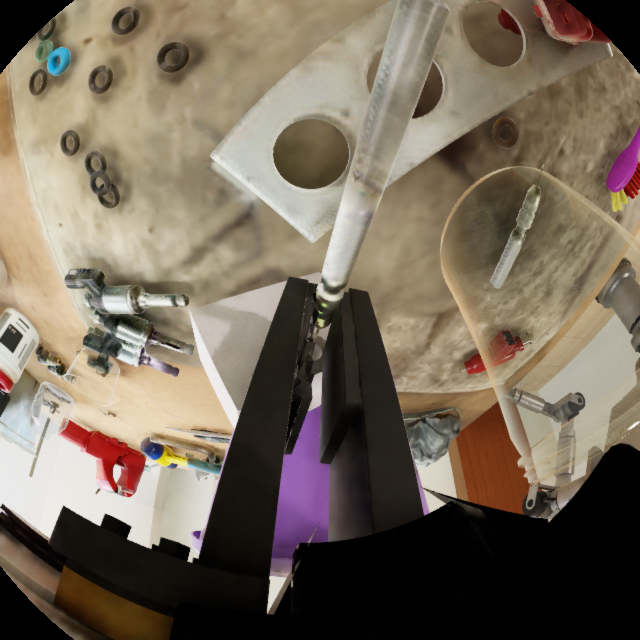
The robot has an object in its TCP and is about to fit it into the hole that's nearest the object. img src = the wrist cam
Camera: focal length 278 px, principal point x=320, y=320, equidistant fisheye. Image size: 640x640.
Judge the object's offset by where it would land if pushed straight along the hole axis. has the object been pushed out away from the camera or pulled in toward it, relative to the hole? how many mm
pushed out away from the camera, 4.6 mm
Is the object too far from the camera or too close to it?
Too far from the camera, by 4.6 mm.
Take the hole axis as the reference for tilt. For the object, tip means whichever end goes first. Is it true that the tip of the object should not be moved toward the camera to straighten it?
No
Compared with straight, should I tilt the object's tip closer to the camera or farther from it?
Closer to the camera.
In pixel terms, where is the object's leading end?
x=314, y=339
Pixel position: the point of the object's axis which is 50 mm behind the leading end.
x=345, y=247
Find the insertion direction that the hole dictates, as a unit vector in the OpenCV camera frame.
[-0.19, 0.68, 0.71]
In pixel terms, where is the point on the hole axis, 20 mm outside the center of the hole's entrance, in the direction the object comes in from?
x=321, y=315
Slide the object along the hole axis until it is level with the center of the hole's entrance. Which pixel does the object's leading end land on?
x=313, y=342
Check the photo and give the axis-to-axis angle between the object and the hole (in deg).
14 deg
